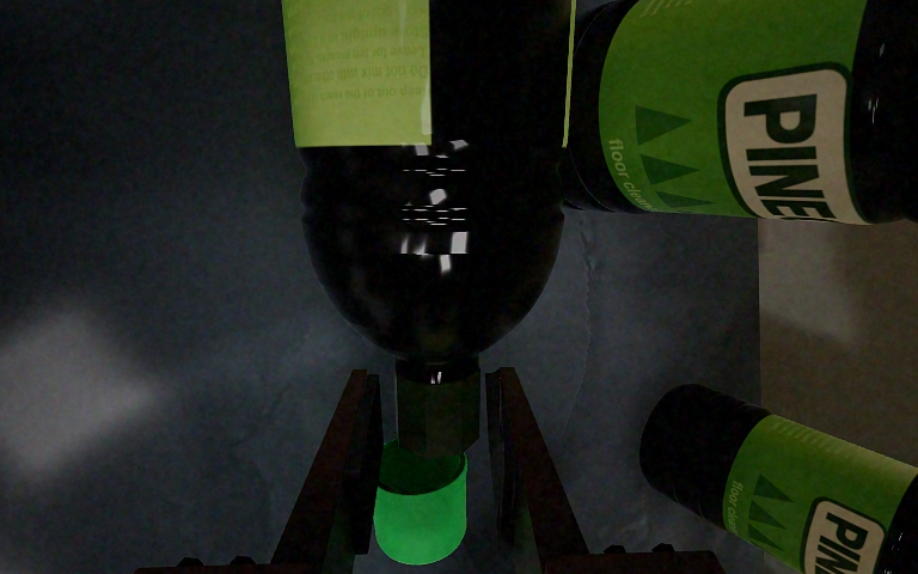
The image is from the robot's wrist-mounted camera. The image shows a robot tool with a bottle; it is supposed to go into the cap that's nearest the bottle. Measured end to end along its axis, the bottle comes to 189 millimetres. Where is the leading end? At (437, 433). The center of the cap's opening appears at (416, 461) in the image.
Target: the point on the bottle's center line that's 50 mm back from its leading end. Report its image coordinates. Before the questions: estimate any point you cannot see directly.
(434, 266)
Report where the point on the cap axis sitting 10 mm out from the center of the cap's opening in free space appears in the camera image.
(414, 432)
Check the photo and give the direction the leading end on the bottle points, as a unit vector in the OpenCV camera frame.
[0.00, 0.97, 0.26]
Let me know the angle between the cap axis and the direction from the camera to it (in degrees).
55°
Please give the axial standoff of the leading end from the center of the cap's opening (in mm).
10.9 mm
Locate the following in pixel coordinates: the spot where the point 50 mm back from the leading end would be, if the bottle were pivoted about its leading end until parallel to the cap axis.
(428, 266)
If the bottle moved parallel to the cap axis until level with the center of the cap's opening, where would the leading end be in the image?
(438, 465)
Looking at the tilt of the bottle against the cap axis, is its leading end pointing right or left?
Left
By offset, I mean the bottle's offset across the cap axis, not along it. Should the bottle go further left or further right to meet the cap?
left
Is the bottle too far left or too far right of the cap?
right
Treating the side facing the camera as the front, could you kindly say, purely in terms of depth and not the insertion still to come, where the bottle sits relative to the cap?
In front of it
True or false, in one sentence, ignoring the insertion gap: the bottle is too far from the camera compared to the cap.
False, it is not too far from the camera.
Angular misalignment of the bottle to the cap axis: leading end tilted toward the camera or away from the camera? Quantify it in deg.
0°
